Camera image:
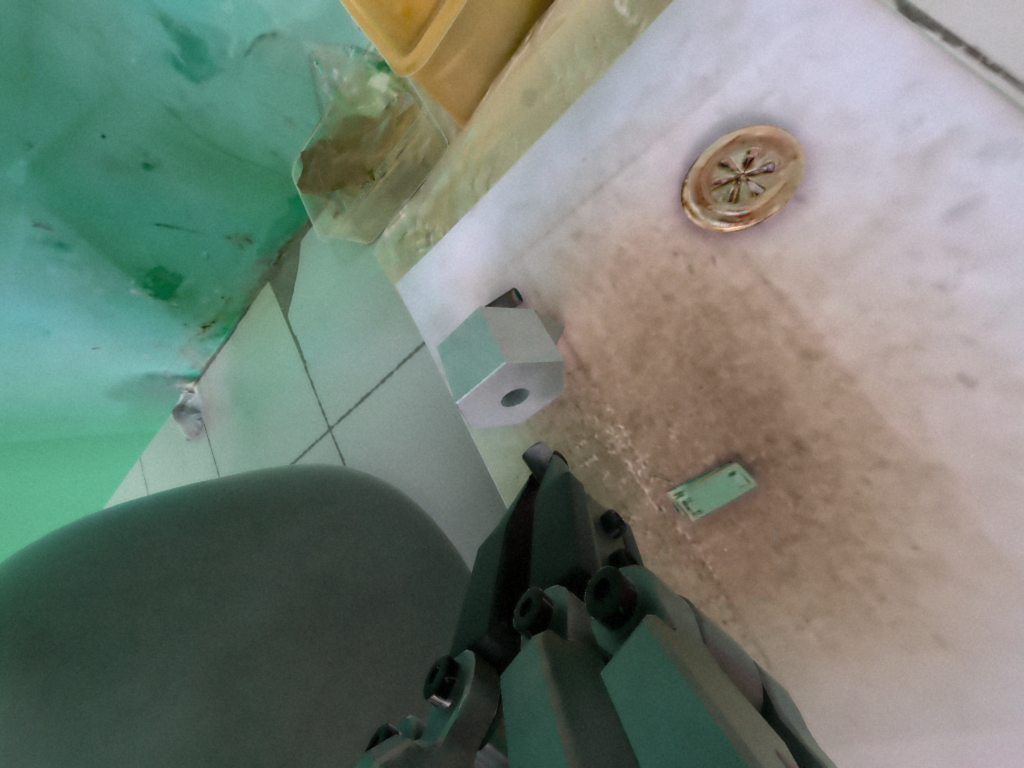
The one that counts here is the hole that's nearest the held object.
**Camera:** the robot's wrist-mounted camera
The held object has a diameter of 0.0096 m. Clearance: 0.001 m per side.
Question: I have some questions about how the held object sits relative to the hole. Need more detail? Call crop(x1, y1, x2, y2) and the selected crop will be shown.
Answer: crop(440, 340, 570, 470)
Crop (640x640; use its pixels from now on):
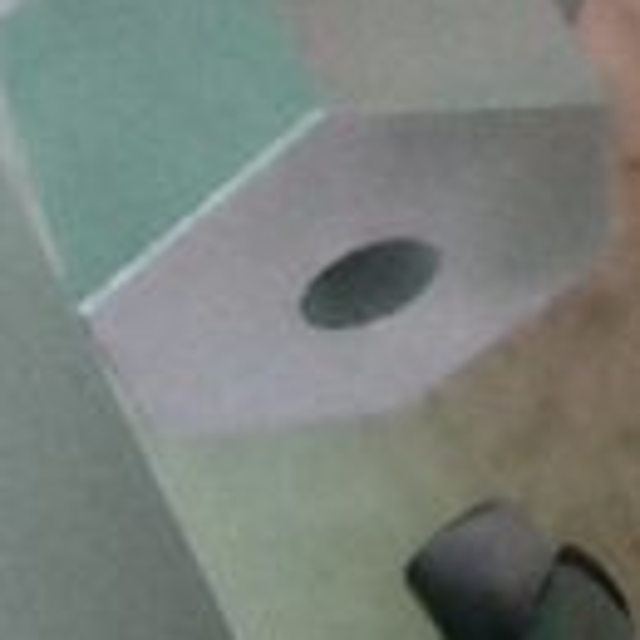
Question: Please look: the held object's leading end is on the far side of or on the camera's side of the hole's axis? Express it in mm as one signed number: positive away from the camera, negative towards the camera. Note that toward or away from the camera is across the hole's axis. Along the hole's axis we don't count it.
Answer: 0.7
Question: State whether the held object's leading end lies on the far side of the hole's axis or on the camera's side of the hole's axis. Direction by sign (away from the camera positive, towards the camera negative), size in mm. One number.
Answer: 0.7
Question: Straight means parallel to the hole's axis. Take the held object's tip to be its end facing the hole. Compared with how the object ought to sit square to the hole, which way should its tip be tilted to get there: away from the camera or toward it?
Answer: Away from the camera
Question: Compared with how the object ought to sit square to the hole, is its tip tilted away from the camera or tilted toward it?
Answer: Toward it
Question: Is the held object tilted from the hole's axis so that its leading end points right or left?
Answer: left
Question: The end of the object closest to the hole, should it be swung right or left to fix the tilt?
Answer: It should be swung right.
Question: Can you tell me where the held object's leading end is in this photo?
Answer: (457, 538)
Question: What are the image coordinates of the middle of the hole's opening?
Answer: (370, 285)
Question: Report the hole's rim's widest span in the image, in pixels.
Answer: 153 px
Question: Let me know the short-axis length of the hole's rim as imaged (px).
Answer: 73 px
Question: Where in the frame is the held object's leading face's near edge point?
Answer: (450, 520)
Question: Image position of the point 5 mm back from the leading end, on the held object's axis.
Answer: (500, 597)
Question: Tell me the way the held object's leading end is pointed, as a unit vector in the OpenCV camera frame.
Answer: [-0.54, -0.71, 0.45]
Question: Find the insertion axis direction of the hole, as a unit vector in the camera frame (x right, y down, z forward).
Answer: [-0.36, -0.77, 0.52]
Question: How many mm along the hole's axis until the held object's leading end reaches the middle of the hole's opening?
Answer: 20.7 mm
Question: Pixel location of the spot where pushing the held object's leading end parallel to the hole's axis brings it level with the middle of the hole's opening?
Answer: (350, 298)
